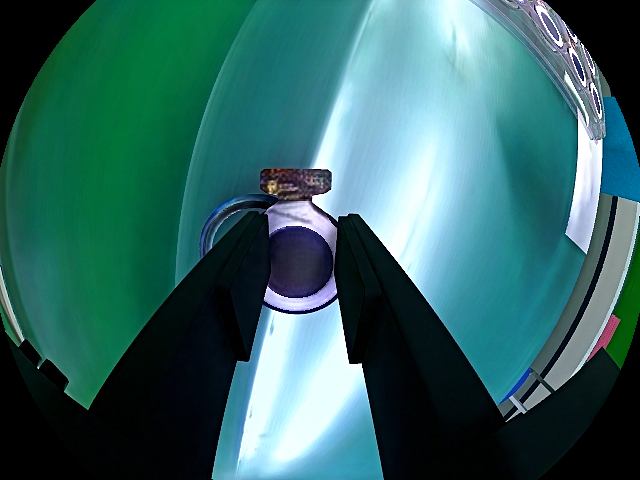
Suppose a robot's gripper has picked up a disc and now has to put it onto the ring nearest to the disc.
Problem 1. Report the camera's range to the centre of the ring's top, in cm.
9.2 cm

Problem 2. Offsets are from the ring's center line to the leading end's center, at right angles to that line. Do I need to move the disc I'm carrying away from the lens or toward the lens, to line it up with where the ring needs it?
I need to move it away from the lens.

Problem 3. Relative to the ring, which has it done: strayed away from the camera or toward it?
toward

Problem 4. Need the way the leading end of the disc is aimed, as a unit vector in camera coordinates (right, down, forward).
[-0.05, -0.24, 0.97]

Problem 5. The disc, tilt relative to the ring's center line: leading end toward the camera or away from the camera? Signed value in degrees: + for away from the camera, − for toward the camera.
1

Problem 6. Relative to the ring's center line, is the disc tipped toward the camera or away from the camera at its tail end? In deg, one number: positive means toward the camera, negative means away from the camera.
1

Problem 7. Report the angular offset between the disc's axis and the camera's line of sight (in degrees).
15°

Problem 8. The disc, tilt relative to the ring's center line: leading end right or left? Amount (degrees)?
Right, 5°

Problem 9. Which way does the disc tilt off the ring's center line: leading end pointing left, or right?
Right

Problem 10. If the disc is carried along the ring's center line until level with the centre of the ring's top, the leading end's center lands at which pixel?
(294, 240)

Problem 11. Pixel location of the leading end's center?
(295, 243)

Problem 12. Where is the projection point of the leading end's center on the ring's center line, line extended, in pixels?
(252, 261)

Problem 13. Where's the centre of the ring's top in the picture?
(254, 256)

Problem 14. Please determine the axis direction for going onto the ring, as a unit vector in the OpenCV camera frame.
[-0.12, -0.27, 0.95]

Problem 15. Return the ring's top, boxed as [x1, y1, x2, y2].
[198, 194, 316, 308]

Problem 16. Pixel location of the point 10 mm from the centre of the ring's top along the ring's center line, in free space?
(250, 266)

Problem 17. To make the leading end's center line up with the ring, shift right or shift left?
Left

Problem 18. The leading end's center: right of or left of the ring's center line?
Right

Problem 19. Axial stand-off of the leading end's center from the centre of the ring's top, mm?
5 mm

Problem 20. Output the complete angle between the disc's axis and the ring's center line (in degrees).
5°
